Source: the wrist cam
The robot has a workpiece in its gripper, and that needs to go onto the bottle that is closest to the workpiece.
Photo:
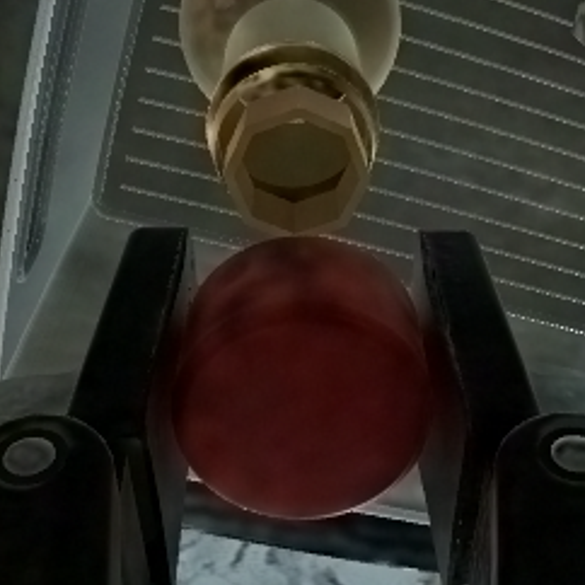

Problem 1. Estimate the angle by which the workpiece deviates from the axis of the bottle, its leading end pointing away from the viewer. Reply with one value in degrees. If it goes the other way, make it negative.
0

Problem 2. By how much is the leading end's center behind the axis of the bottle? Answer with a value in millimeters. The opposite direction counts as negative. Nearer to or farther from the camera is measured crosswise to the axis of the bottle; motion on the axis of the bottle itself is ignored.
+3.7

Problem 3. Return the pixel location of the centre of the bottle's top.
(296, 177)

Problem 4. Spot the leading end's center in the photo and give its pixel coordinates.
(302, 343)

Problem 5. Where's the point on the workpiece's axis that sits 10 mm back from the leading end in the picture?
(304, 400)

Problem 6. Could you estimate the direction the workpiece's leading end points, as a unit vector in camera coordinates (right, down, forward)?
[-0.06, -0.54, 0.84]

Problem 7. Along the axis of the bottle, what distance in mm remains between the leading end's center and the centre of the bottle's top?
34.8 mm

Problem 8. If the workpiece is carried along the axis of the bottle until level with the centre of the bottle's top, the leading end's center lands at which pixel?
(298, 202)
